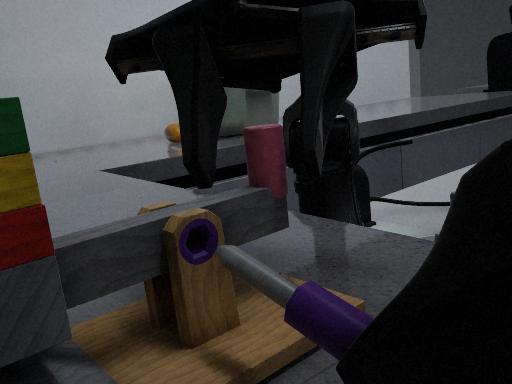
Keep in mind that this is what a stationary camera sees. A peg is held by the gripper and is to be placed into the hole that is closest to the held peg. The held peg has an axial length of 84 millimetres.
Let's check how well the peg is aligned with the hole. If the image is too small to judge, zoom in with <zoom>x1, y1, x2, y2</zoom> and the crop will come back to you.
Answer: <zoom>180, 170, 300, 290</zoom>
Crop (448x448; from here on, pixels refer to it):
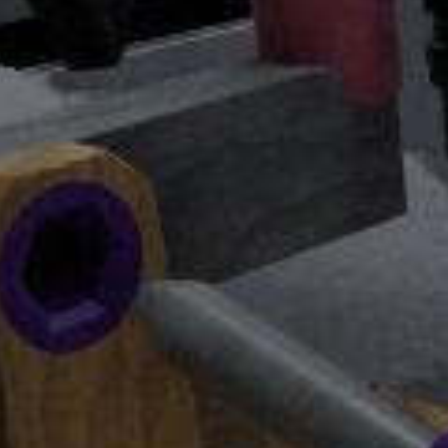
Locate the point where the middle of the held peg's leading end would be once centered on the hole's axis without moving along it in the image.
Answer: (151, 293)
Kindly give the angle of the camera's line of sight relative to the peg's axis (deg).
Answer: 50
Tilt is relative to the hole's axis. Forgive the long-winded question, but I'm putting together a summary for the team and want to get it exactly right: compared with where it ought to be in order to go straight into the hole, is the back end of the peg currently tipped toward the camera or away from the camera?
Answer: Away
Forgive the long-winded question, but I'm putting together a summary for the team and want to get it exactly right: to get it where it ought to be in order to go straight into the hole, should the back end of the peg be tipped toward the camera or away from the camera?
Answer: Toward
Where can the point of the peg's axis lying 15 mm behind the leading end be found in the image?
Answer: (262, 373)
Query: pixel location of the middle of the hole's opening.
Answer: (70, 267)
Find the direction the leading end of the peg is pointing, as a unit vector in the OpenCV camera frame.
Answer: [-0.69, -0.35, 0.63]
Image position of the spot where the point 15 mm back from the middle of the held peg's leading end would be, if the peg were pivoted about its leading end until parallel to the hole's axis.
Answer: (254, 332)
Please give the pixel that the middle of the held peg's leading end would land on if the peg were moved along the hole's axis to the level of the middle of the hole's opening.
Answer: (69, 273)
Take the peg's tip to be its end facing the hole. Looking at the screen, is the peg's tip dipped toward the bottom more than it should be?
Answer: No
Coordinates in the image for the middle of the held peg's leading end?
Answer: (150, 299)
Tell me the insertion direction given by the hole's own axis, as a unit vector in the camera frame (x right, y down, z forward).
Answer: [-0.65, -0.09, 0.76]
